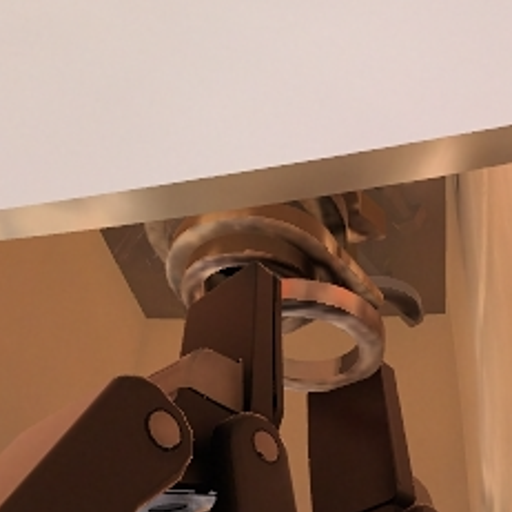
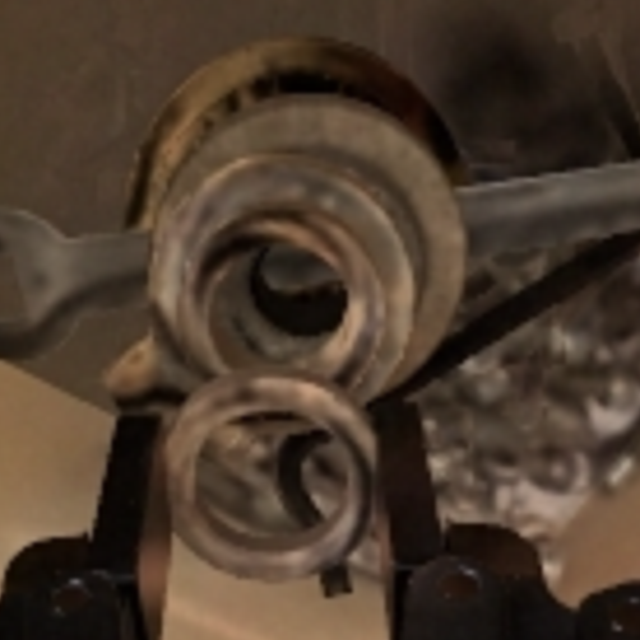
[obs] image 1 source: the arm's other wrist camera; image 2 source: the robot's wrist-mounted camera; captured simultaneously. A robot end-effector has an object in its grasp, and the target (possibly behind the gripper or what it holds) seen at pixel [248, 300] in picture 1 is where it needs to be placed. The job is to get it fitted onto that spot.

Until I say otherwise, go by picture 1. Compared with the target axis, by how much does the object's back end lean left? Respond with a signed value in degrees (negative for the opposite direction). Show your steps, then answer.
Leading end at (303, 330)
10 mm back along its center line: (298, 368)
If it were straight, that would be at (299, 368)
The difference has a component of 0.5 px left
At about 4.72 px/mm, that's 0.5 / 4.72 = 0.1 mm
Its back end leans asin(0.1 / 10) = 1° that way, so its leading end points right
So: 1
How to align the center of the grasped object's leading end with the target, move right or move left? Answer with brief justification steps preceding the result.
Leading end at (303, 330), target at (248, 300)
Gap along the axis ≈ 16.1 mm
Pushed straight on, it lands at (309, 277)
Its miss has a component of 56.6 px right
Scale that way ≈ 4.04 px/mm
Offset = 56.6 / 4.04 = 14.0 mm
So: left
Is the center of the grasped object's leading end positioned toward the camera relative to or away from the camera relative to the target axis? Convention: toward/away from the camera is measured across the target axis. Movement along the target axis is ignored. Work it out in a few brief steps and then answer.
Picture 1: leading end at (303, 330), target at (248, 300)
Picture 2: leading end at (271, 469), target at (278, 321)
Let g be the gap along the axis, d the offset away from picture 1's camera, and s the offset to the right in picture 1
s ≈ 14.0 mm
In picture 1 it looks 4.2 mm out along the axis: 0.79 g + 0.61 d - 0.03 s = 4.2
In picture 2 it looks 23.5 mm out along the axis: 0.34 g - 0.67 d + 0.66 s = 23.5
Solving: g = 16.0 mm, d = -13.2 mm
So: toward
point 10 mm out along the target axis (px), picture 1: (242, 332)
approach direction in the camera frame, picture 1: [0.09, -0.57, 0.82]
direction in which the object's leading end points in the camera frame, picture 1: [0.10, -0.58, 0.80]
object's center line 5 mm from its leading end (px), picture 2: (271, 484)
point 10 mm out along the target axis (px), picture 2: (277, 344)
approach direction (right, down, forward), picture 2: [0.04, -0.50, 0.87]
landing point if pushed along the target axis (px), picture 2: (272, 426)
